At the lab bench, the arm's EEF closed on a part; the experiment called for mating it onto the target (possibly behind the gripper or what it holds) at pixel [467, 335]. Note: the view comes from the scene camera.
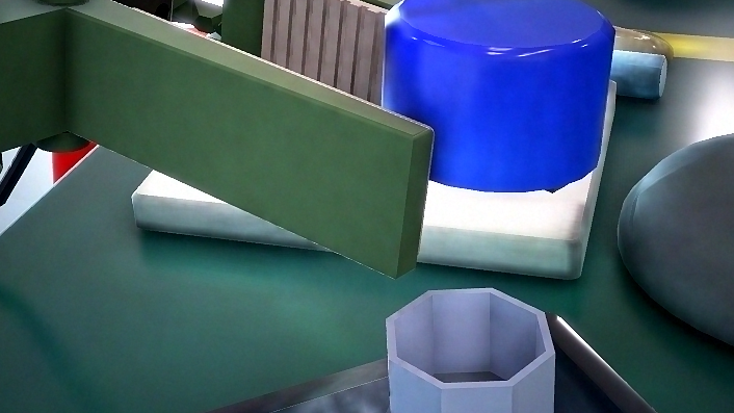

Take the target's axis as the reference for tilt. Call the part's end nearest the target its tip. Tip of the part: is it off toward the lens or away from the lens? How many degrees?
Toward the lens, 4°
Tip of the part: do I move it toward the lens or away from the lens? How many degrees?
Away from the lens, 4°
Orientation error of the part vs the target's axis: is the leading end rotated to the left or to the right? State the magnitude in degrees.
4 degrees left
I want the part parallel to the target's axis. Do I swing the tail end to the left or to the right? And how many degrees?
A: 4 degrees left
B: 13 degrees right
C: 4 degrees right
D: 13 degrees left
A
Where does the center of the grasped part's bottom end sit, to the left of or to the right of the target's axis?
right
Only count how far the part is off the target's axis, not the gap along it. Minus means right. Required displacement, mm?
4 mm
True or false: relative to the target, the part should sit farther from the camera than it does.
False
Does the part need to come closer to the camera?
Yes.
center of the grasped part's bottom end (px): (488, 144)
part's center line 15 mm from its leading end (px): (495, 54)
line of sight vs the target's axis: 53 degrees
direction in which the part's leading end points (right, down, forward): [0.00, 0.92, 0.40]
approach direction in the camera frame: [0.08, 0.89, 0.46]
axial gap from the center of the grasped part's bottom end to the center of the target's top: 33 mm
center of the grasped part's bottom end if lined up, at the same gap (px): (465, 161)
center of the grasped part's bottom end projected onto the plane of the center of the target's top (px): (488, 315)
